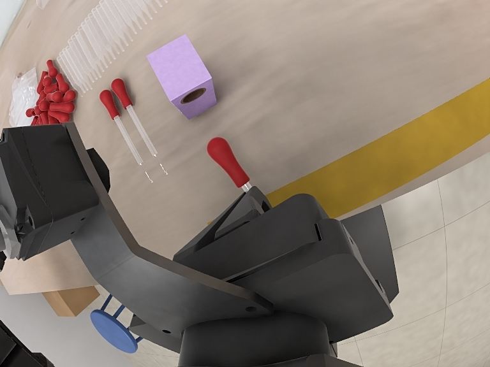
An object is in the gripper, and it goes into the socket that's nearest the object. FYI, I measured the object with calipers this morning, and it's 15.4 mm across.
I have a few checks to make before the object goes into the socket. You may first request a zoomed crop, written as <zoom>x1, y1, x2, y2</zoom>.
<zoom>130, 70, 310, 250</zoom>
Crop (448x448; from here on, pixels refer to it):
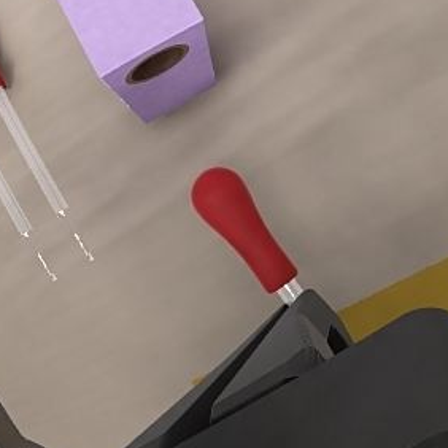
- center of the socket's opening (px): (157, 64)
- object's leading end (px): (202, 172)
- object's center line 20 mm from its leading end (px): (245, 231)
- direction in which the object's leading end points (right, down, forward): [-0.59, -0.80, -0.12]
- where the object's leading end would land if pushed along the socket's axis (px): (148, 75)
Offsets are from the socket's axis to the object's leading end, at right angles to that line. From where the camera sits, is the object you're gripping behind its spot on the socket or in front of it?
Behind
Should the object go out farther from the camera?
No
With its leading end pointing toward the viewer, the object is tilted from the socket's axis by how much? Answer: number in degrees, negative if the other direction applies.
0
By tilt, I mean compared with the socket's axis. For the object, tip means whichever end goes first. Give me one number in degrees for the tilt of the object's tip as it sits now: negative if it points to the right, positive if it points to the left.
+7°
